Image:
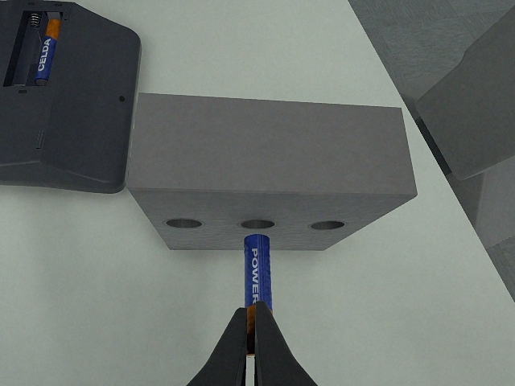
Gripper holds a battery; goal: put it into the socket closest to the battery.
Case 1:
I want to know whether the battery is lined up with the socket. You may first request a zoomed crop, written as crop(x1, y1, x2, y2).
crop(180, 180, 310, 310)
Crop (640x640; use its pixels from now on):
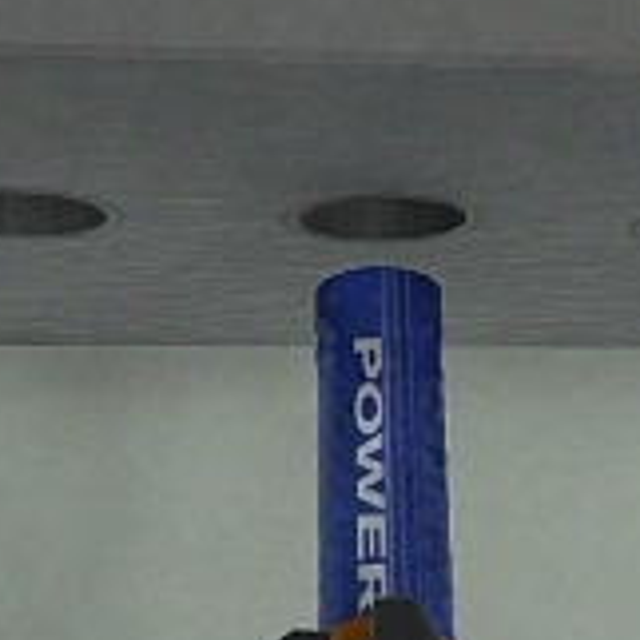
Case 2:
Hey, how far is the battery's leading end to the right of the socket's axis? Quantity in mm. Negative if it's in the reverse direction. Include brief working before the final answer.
Leading end at (377, 284), socket at (382, 220)
Gap along the axis ≈ 7.3 mm
Pushed straight in, it lands at (376, 197)
Its miss has a component of 5.9 px to the left
Scale that way ≈ 11.7 px/mm
Offset = 5.9 / 11.7 = 0.5 mm
Answer: -0.5
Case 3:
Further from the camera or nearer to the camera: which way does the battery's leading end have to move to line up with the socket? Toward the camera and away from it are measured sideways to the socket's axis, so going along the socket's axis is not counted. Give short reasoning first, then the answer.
Leading end at (377, 284), socket at (382, 220)
Gap along the axis ≈ 7.3 mm
Pushed straight in, it lands at (376, 197)
Its miss has a component of 22.9 px nearer to the camera
Scale that way ≈ 2.98 px/mm
Offset = 22.9 / 2.98 = 7.7 mm
Answer: further
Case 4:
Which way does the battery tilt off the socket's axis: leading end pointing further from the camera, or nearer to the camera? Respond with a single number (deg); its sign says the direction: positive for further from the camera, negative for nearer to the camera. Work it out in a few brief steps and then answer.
If it were straight, the battery would be seen about 78° from end-on
It's seen about 67° from end-on
Its tail end leans 78 - 67 = 11° nearer to the camera, so its leading end points further from the camera
Answer: +11
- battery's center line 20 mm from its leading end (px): (384, 528)
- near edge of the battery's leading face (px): (377, 257)
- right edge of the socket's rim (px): (467, 218)
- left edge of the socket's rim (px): (298, 221)
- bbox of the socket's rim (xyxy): [298, 198, 466, 240]
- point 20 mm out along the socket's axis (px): (386, 453)
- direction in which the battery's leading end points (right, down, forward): [-0.02, -0.86, 0.51]
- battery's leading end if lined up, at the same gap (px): (384, 302)
